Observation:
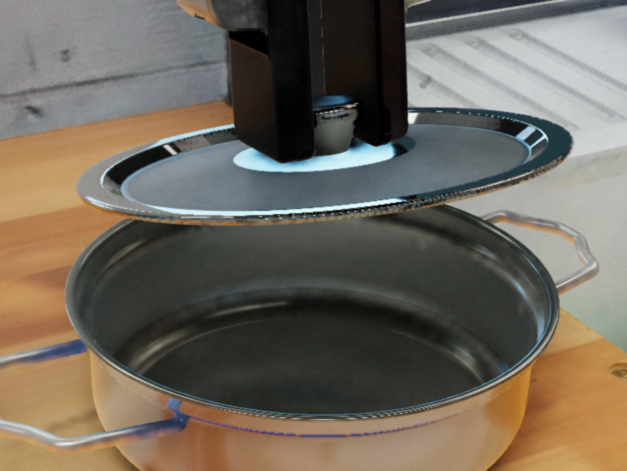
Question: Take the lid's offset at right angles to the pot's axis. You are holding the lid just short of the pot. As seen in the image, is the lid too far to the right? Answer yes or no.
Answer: Yes
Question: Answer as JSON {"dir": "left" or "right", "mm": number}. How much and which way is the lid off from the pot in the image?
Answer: {"dir": "right", "mm": 1.5}
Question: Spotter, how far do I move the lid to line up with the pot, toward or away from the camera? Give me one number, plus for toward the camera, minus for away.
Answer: +5.7 mm
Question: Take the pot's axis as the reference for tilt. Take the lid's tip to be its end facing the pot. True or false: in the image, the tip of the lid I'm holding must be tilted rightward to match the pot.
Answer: False
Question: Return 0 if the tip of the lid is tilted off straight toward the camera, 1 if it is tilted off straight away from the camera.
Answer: 0
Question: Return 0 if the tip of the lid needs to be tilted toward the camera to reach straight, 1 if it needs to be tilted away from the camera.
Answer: 1
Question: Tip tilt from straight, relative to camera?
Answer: 12.3° toward the camera.
